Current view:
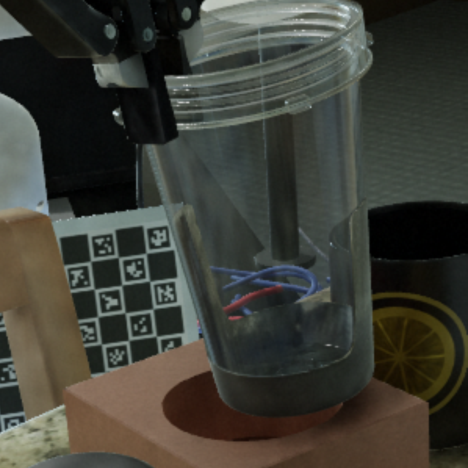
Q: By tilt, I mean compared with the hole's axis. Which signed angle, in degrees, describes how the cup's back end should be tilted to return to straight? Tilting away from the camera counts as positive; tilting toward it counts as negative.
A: +2°

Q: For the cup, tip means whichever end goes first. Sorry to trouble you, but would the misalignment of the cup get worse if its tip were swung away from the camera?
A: Yes

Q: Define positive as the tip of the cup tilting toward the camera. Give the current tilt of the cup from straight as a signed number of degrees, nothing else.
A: -2

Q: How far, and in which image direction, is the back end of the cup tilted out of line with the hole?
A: 6° to the left

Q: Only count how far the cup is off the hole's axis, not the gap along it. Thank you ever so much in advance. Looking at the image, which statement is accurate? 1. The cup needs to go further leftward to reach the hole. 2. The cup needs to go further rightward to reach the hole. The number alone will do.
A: 1

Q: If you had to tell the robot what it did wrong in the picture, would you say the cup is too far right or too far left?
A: I'd say it's too far right.
